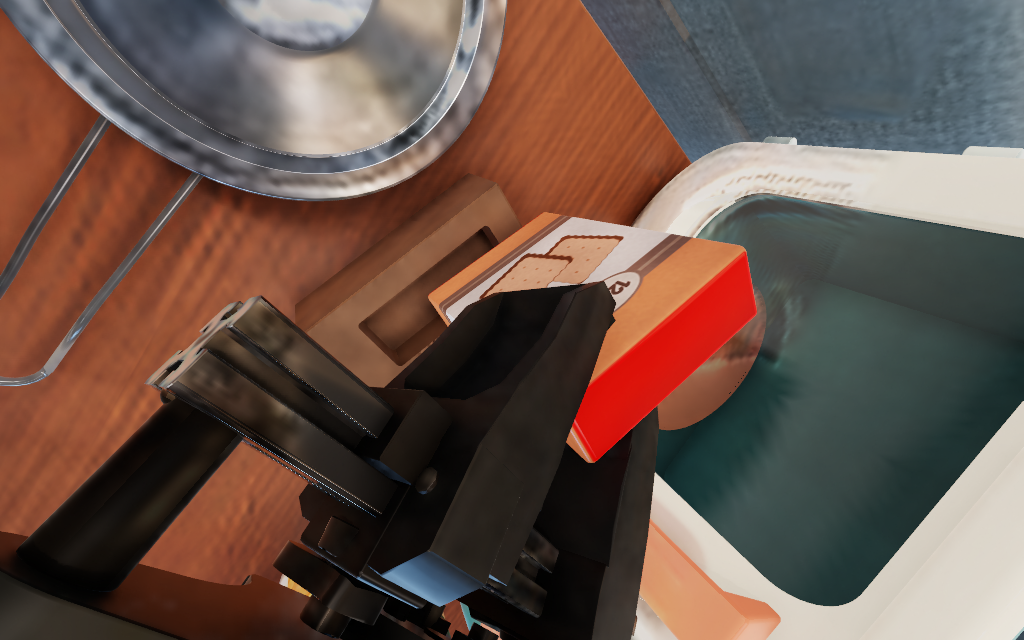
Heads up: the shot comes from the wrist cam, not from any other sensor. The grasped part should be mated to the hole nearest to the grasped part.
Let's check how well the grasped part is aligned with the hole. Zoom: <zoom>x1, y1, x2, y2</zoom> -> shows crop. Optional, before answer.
<zoom>220, 60, 680, 520</zoom>
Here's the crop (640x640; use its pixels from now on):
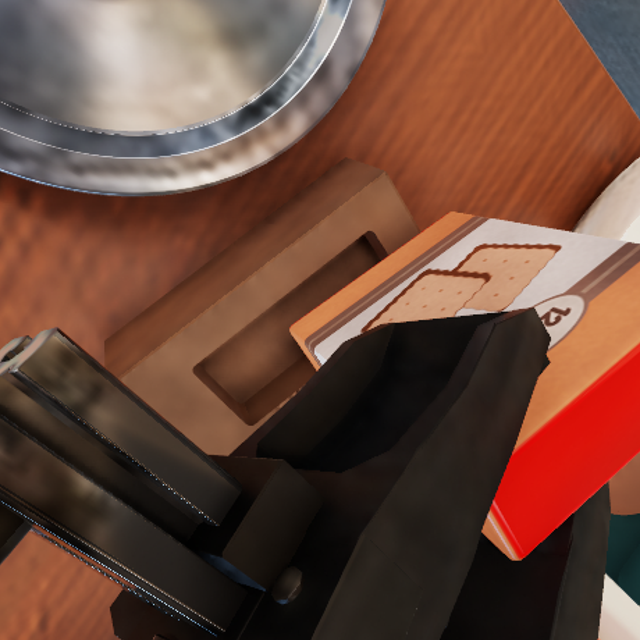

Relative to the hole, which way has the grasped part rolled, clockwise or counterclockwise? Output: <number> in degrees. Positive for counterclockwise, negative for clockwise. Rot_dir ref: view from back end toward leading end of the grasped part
-5.1

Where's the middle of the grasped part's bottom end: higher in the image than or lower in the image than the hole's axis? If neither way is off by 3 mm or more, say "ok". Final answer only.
higher

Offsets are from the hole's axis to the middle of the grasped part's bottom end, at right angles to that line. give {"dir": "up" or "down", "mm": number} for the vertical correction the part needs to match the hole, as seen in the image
{"dir": "down", "mm": 7}

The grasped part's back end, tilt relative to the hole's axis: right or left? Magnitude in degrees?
right, 2.7°

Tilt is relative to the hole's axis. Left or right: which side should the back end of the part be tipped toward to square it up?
Left

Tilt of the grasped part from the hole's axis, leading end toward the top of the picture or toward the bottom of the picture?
down

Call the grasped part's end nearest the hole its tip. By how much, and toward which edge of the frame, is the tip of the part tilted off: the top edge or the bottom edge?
5.6° toward the bottom edge

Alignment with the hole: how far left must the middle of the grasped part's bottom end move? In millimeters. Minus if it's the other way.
19

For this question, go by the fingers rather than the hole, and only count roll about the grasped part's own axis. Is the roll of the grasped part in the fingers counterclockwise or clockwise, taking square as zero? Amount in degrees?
clockwise, 6.2°

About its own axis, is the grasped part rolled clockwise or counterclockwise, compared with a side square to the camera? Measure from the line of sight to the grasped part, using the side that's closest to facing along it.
clockwise
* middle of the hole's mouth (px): x=309, y=330
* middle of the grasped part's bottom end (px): x=388, y=296
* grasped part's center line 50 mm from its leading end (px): x=520, y=359
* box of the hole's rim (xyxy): [189, 227, 414, 428]
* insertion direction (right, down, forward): [-0.42, -0.40, 0.81]
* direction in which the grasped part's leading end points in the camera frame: [-0.46, -0.30, 0.83]
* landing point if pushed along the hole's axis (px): x=381, y=290
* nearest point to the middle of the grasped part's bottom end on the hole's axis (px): x=314, y=337
